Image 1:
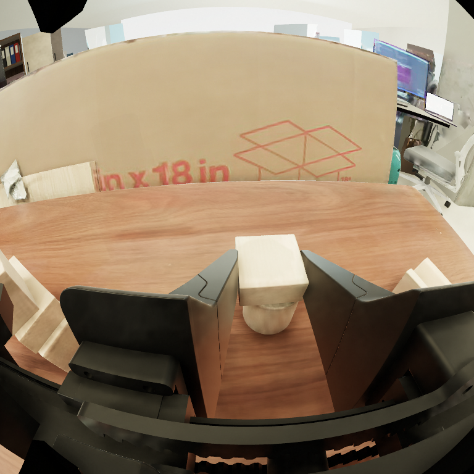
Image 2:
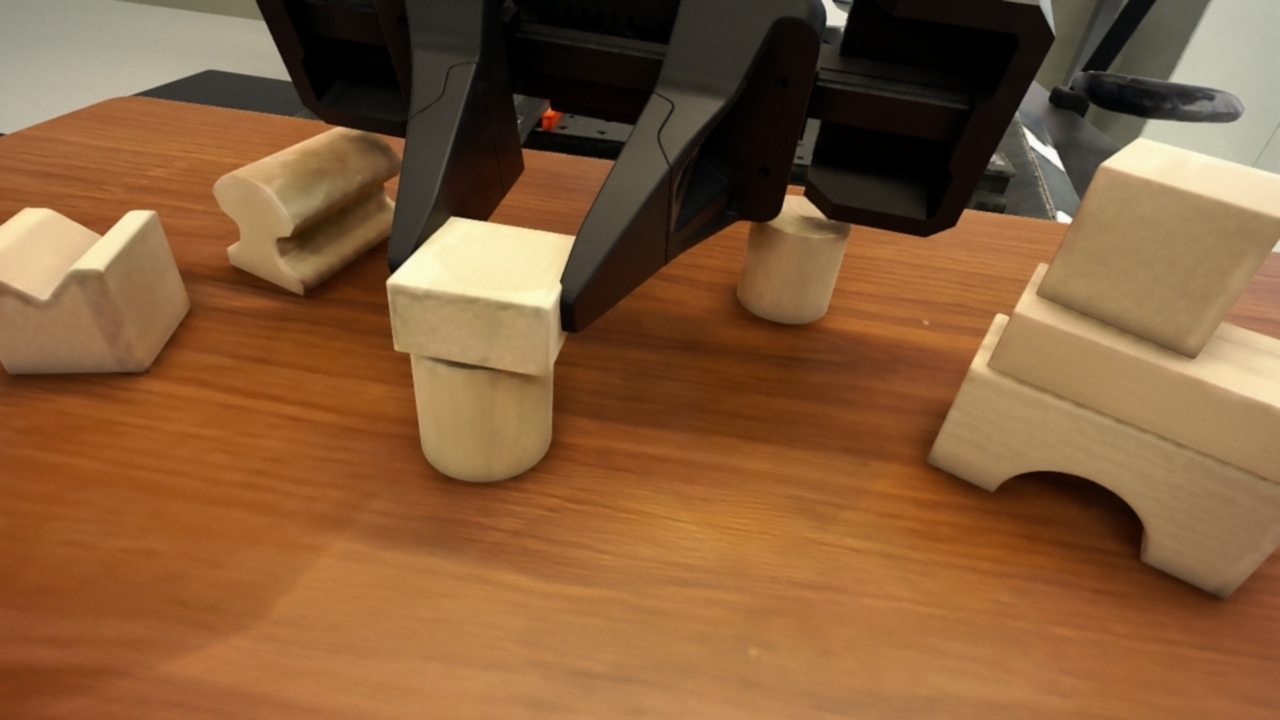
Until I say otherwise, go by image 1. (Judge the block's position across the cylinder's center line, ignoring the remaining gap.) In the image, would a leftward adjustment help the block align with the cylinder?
No

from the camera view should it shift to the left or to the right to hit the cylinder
to the right

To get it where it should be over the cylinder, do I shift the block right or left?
right

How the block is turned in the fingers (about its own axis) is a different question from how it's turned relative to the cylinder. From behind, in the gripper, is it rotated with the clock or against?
against
